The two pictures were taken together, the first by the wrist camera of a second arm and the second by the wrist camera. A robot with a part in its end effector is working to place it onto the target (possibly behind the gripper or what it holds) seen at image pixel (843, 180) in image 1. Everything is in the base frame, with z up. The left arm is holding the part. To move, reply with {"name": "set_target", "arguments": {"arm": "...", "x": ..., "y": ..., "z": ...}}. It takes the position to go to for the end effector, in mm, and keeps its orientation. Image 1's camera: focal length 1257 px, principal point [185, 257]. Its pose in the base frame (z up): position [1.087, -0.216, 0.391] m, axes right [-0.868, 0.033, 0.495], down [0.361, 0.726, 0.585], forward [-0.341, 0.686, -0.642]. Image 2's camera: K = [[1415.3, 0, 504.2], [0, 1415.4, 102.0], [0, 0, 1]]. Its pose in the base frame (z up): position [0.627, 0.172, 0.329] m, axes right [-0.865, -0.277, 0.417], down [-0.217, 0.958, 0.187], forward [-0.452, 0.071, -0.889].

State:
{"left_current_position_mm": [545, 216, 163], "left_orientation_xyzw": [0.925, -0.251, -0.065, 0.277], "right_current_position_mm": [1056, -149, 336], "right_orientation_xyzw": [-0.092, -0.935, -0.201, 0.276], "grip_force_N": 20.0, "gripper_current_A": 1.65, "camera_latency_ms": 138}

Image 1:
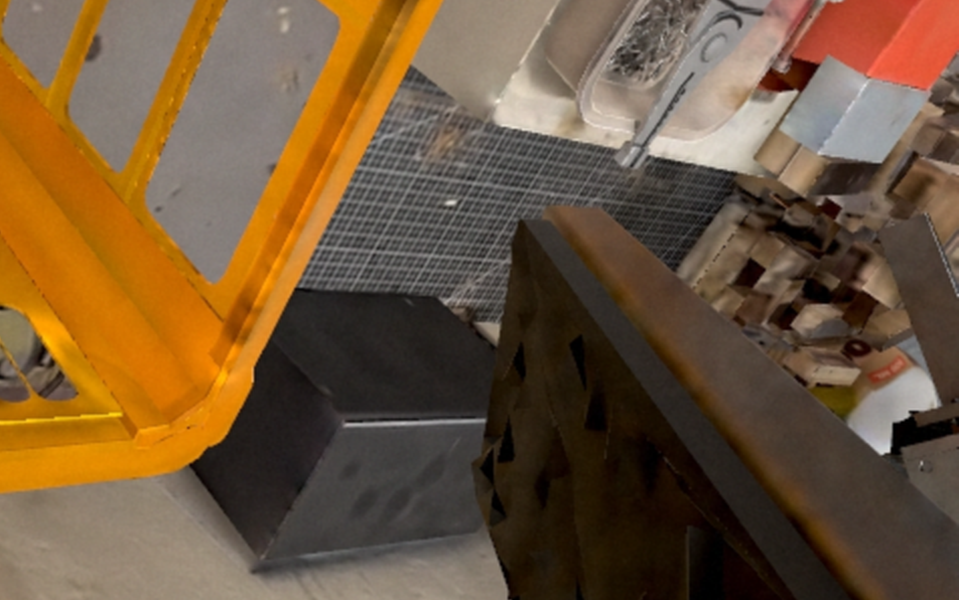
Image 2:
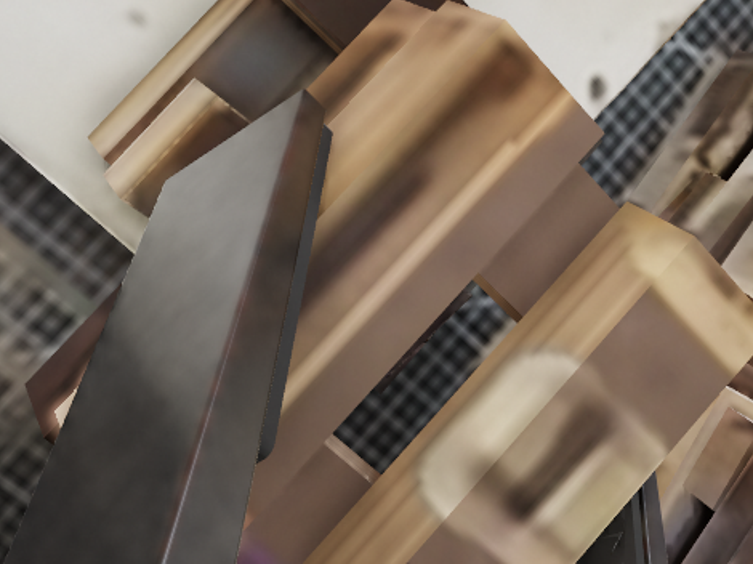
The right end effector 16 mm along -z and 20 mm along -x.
{"name": "set_target", "arguments": {"arm": "right", "x": 1036, "y": -149, "z": 320}}
